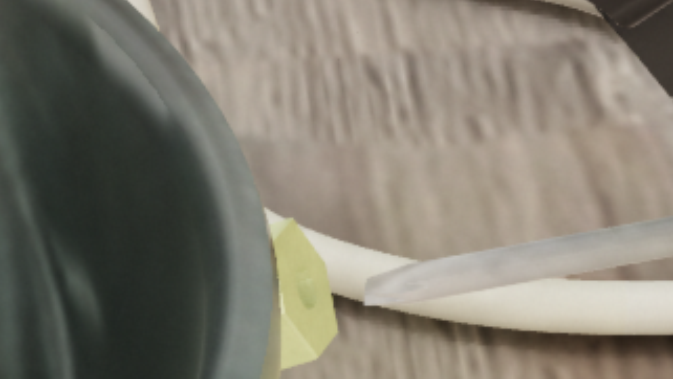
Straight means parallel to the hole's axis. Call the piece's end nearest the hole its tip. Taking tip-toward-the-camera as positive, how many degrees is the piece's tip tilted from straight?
4.8 degrees

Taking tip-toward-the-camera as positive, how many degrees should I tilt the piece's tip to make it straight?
-4.8 degrees

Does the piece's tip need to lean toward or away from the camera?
It needs to lean away from the camera.

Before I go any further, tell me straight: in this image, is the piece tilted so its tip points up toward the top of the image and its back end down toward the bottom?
Yes

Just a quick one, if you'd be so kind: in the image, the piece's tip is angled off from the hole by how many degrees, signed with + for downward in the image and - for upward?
-6.0°

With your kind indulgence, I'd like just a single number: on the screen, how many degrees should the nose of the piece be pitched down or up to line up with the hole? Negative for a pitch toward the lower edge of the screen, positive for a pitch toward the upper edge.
-6.0°

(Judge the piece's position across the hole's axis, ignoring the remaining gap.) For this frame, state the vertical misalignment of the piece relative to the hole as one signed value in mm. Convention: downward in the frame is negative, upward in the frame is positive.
-3 mm

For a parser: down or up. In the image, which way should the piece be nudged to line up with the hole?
up

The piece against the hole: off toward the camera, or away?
away

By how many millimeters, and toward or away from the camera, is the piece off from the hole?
2 mm away from the camera.

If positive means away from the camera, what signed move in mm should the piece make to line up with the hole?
-2 mm
